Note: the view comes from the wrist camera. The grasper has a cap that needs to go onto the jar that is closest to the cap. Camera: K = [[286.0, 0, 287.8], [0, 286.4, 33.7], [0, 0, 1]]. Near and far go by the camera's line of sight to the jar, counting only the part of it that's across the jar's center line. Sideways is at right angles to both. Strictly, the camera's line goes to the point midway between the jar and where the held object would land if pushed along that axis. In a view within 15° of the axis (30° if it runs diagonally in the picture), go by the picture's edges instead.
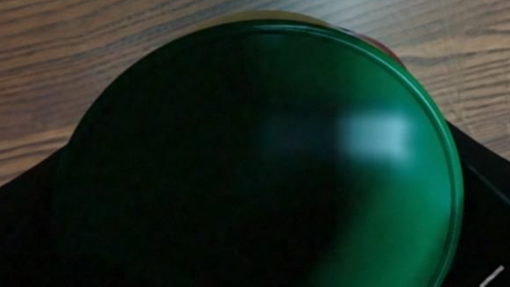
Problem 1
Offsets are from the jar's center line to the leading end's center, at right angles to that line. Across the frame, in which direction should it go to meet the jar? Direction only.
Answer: right

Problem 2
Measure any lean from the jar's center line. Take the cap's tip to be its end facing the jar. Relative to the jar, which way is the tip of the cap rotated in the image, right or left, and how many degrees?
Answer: Right, 5 degrees

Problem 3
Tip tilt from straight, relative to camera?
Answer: 8° toward the camera.

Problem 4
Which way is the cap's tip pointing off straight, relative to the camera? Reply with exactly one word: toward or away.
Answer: toward

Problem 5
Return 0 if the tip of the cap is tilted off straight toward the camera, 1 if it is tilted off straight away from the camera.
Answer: 0
